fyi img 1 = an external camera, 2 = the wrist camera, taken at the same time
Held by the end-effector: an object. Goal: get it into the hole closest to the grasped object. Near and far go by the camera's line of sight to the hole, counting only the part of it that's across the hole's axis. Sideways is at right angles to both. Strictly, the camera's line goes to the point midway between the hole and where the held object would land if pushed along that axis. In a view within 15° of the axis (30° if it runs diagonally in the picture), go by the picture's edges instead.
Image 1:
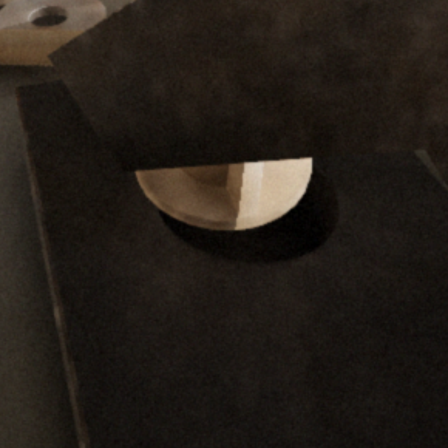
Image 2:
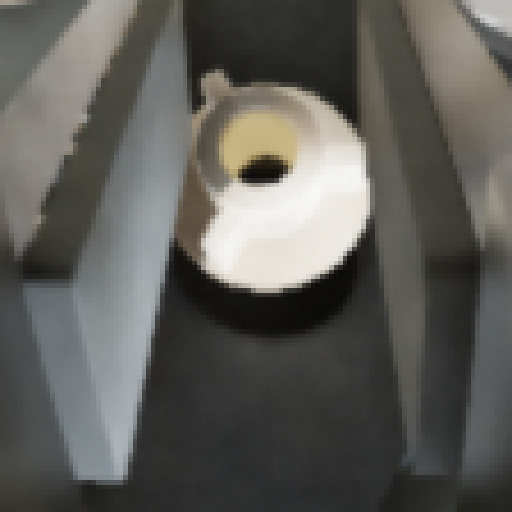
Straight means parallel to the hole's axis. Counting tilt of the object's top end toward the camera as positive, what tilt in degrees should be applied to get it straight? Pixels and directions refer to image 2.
-8°
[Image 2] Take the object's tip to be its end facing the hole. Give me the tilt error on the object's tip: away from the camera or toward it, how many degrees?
Away from the camera, 8°
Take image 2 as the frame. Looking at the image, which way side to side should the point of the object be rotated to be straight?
Left
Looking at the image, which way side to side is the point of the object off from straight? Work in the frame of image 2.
Right
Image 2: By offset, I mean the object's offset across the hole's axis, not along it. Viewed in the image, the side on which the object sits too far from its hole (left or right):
Left
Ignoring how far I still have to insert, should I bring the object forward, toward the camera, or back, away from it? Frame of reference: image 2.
I should bring it forward.
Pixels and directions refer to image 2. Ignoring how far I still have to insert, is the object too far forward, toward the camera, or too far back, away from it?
It's too far back.
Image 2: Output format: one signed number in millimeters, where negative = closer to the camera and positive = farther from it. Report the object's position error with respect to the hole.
4
